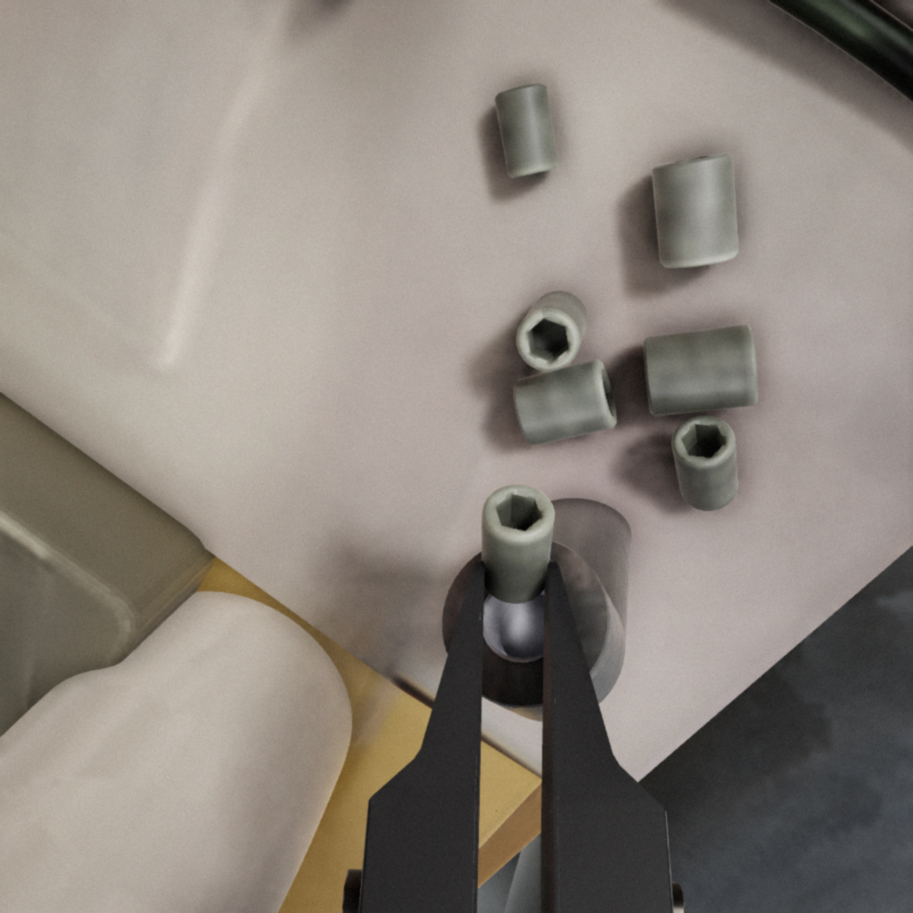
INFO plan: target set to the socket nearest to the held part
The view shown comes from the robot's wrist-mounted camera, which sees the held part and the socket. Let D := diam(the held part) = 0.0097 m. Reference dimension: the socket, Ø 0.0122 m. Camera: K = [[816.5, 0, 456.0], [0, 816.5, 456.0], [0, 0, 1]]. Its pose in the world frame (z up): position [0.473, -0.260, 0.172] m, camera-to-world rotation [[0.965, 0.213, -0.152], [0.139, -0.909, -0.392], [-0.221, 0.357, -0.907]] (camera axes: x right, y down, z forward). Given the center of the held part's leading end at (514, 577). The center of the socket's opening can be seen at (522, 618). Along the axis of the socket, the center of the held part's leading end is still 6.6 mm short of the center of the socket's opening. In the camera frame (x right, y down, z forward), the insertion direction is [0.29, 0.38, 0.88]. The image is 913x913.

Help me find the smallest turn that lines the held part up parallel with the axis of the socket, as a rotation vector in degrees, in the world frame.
[20, -4, 10]
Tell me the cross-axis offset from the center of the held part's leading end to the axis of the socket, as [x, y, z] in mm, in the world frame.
[0.8, -3.3, 3.2]
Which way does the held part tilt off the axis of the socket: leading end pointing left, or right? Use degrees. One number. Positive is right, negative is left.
-14.8
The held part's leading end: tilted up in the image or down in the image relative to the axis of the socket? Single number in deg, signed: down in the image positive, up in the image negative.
17.2
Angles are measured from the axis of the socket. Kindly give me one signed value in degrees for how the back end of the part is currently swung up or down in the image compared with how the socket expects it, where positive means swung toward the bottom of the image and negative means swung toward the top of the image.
-17.2°
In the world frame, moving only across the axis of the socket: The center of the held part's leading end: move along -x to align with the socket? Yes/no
No
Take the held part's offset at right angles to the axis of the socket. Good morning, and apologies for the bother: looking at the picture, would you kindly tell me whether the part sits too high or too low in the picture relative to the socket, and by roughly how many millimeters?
Too high, by 4.7 mm
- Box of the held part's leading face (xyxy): [481, 550, 547, 606]
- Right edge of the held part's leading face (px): (547, 579)
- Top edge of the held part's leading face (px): (513, 550)
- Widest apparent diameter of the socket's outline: 80 px
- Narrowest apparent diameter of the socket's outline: 77 px
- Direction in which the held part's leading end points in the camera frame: [0.02, 0.66, 0.75]
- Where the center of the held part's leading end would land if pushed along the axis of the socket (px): (524, 588)
